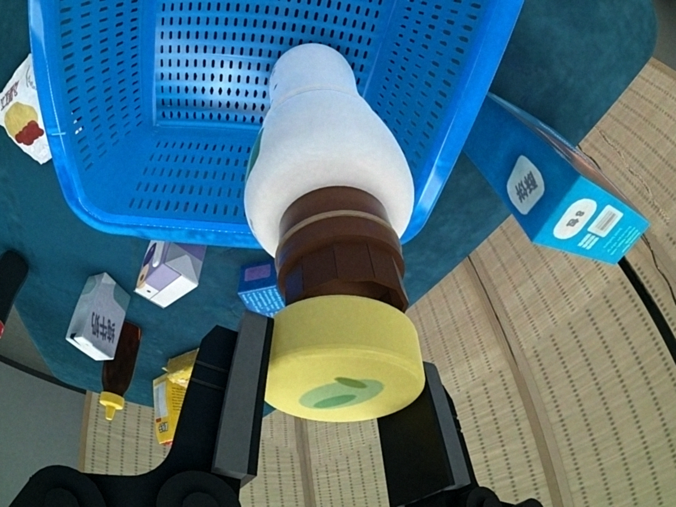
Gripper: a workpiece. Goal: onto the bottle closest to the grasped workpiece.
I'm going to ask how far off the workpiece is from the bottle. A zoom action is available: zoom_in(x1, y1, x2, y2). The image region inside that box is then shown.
zoom_in(170, 200, 430, 460)
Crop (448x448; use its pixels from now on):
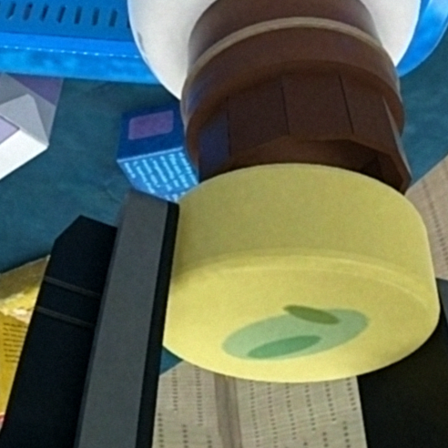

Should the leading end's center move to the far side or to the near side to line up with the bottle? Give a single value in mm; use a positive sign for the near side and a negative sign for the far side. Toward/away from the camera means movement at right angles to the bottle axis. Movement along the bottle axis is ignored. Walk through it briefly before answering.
Leading end at (292, 247), bottle at (306, 200)
Gap along the axis ≈ 8.3 mm
Pushed straight on, it lands at (286, 201)
Its miss has a component of 1.3 px to the near side
Scale that way ≈ 3.26 px/mm
Offset = 1.3 / 3.26 = 0.4 mm
Final answer: -0.4

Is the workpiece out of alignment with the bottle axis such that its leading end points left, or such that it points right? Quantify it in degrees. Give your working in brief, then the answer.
Leading end at (292, 247)
10 mm back along its center line: (292, 306)
If it were straight, that would be at (300, 309)
The difference has a component of 7.5 px left
At about 7.13 px/mm, that's 7.5 / 7.13 = 1.1 mm
Its tail end leans asin(1.1 / 10) = 6° that way, so its leading end points right
Final answer: right, 6°

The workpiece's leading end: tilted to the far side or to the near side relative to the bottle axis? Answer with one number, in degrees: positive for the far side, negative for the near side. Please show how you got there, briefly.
Leading end at (292, 247)
10 mm back along its center line: (292, 306)
If it were straight, that would be at (300, 309)
The difference has a component of 3.0 px to the near side
At about 2.42 px/mm, that's 3.0 / 2.42 = 1.2 mm
Its tail end leans asin(1.2 / 10) = 7° that way, so its leading end points to the far side
Final answer: 7

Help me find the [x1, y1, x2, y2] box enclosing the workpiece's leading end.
[158, 158, 424, 307]

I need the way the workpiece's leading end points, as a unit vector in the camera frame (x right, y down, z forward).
[0.00, -0.65, 0.76]

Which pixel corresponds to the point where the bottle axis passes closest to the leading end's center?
(313, 246)

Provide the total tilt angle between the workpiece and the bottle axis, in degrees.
9°

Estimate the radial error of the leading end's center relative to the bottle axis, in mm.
3.2 mm
